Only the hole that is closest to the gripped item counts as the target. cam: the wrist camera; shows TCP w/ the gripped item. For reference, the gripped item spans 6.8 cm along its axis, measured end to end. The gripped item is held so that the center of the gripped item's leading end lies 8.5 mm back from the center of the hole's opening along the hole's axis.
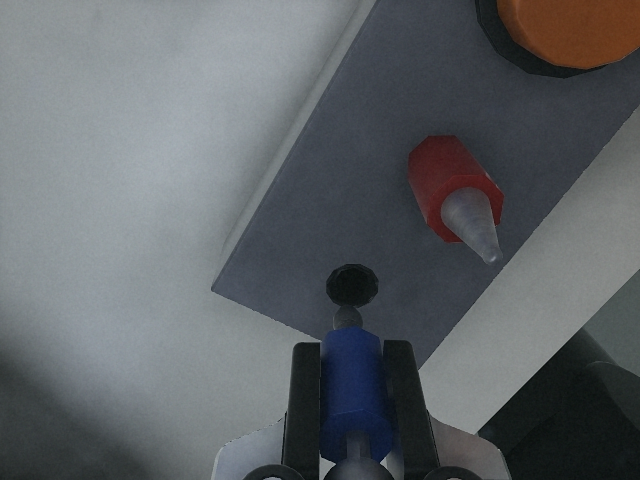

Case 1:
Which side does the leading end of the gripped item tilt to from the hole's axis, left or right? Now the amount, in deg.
1° right
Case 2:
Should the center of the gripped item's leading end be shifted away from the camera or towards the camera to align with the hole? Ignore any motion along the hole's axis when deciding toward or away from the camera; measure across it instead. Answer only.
towards
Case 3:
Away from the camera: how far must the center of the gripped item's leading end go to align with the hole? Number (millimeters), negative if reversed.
-2.6
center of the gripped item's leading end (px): (347, 311)
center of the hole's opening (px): (352, 286)
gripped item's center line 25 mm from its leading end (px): (351, 372)
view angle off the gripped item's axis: 35°
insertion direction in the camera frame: [-0.02, -0.46, 0.89]
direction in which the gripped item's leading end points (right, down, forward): [0.01, -0.46, 0.89]
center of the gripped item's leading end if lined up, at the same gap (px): (354, 303)
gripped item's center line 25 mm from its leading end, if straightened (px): (353, 372)
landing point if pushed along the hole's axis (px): (345, 294)
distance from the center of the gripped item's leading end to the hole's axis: 3.4 mm
